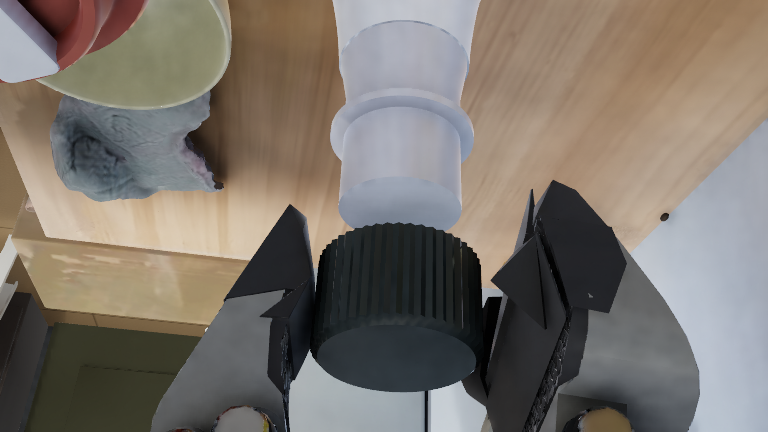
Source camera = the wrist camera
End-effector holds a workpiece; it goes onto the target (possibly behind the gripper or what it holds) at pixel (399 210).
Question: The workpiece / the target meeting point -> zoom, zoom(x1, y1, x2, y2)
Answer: zoom(240, 100, 570, 430)
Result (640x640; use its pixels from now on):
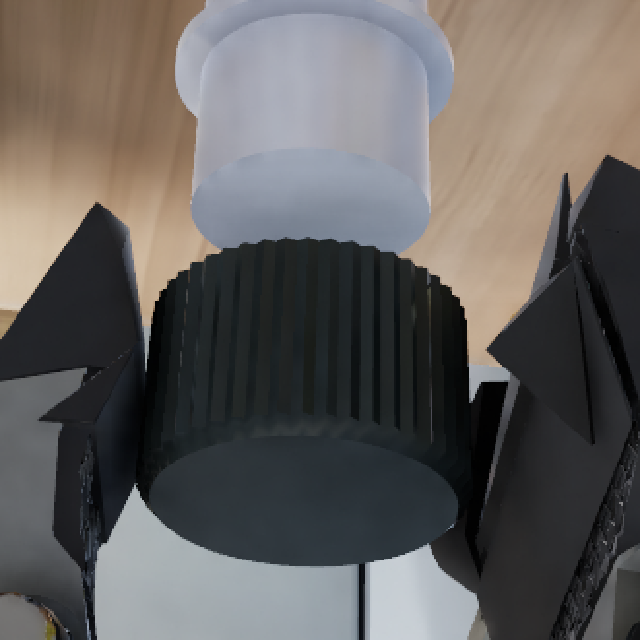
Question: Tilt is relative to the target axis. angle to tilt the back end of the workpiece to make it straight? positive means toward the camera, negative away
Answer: -4°
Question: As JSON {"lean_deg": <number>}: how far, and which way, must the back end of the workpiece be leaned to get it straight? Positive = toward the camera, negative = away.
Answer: {"lean_deg": -4}
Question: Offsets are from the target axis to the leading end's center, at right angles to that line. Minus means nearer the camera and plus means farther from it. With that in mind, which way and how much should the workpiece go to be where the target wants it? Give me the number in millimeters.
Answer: +5.1 mm
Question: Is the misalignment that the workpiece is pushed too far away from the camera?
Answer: No
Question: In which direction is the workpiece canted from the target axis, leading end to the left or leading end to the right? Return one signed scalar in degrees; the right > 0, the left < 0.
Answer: 0
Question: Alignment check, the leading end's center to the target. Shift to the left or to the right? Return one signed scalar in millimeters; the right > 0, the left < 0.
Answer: -0.3
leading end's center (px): x=309, y=326
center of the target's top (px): x=309, y=215
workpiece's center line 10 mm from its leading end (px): x=306, y=415
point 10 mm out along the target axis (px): x=307, y=296
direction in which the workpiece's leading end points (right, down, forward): [0.04, -0.81, 0.58]
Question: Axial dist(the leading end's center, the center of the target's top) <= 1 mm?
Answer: no
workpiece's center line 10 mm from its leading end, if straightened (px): x=306, y=419
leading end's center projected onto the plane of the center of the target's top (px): x=313, y=189
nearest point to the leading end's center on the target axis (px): x=306, y=349
